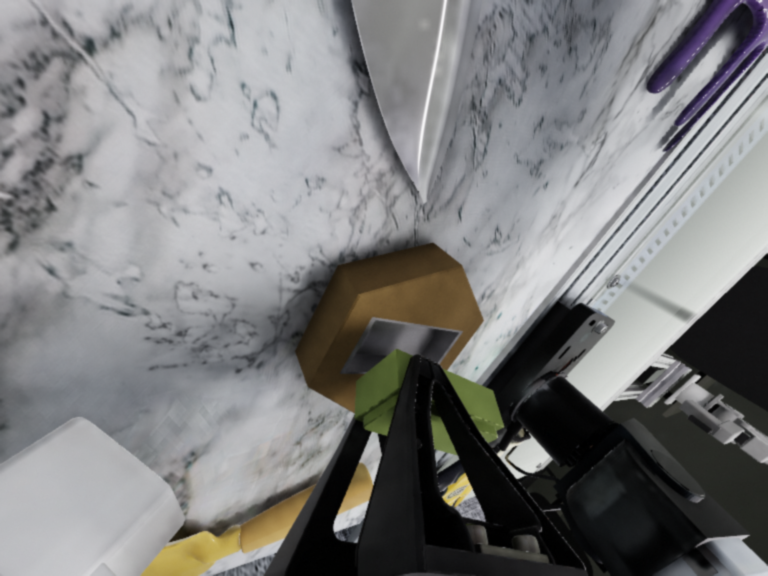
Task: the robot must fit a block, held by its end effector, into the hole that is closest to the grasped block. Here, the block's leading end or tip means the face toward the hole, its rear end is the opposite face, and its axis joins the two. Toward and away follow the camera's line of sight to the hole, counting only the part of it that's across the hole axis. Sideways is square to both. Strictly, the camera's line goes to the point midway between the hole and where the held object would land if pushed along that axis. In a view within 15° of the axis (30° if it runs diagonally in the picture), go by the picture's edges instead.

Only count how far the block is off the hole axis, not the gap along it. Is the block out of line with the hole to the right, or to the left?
left
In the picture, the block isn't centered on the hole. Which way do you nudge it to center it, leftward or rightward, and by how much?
Rightward, 2.5 mm
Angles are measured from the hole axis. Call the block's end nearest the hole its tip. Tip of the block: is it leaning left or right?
Right.
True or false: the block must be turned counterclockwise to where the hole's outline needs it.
True
